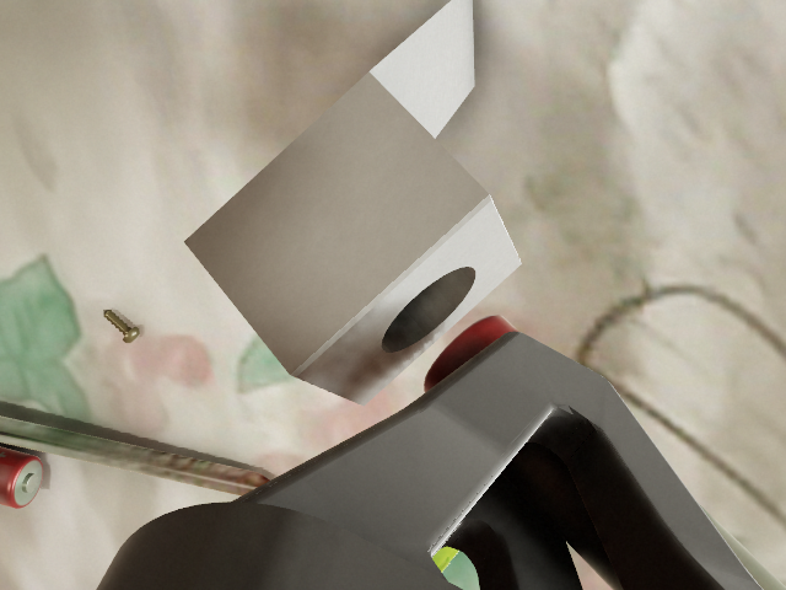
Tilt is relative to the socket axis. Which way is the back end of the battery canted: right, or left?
It's canted right.
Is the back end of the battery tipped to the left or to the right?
right
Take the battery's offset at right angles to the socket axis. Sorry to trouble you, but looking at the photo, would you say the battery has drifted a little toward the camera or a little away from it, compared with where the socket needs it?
away
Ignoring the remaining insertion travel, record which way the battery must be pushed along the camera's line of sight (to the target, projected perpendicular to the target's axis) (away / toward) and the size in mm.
Toward, 3 mm
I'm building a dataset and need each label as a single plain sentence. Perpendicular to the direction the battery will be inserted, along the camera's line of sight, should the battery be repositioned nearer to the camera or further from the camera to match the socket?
It should be repositioned nearer to the camera.
